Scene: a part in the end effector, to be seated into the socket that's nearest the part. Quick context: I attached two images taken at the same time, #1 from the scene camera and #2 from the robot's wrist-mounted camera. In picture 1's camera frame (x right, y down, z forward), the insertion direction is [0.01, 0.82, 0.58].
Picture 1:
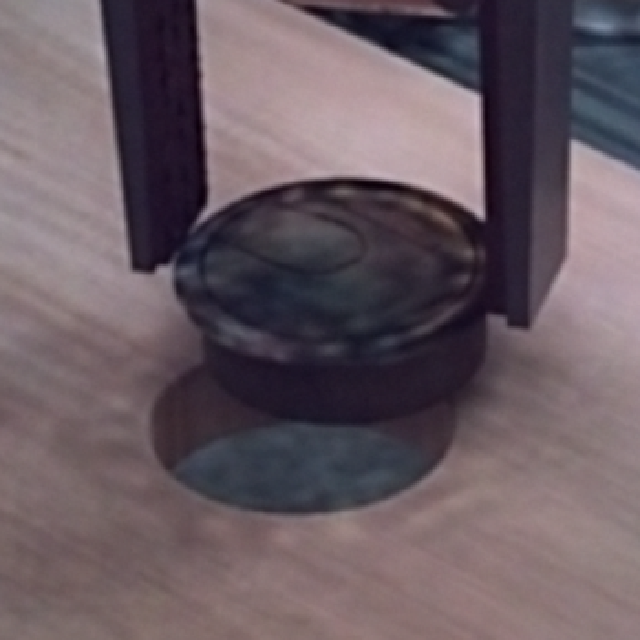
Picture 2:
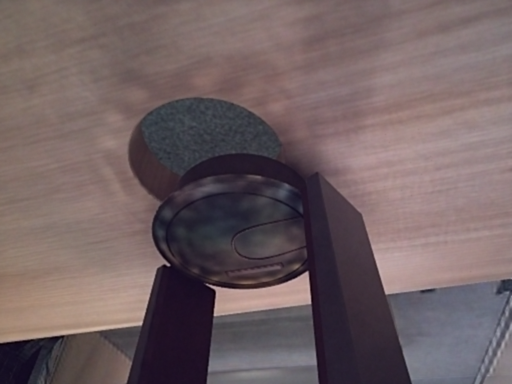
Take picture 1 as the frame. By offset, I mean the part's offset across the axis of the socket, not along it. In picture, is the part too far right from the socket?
Yes
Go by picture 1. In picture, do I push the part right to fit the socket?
No
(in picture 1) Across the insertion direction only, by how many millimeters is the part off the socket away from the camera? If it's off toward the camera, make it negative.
+15.3 mm
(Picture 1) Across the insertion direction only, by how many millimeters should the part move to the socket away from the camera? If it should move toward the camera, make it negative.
-15.3 mm
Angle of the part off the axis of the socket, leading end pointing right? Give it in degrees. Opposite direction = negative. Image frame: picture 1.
1
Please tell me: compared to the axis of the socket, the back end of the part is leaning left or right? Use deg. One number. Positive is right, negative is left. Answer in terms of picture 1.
-1
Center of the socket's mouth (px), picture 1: (302, 423)
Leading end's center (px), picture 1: (345, 345)
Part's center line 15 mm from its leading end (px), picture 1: (342, 260)
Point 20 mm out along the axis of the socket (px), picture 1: (298, 311)
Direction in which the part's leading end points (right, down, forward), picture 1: [0.02, 0.82, 0.58]
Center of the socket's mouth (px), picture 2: (207, 166)
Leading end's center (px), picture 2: (243, 206)
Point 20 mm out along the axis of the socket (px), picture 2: (199, 218)
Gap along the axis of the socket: 3.3 mm
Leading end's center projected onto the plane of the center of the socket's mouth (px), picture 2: (243, 199)
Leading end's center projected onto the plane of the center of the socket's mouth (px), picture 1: (345, 363)
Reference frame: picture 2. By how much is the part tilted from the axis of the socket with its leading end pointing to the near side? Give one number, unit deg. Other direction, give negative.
-1
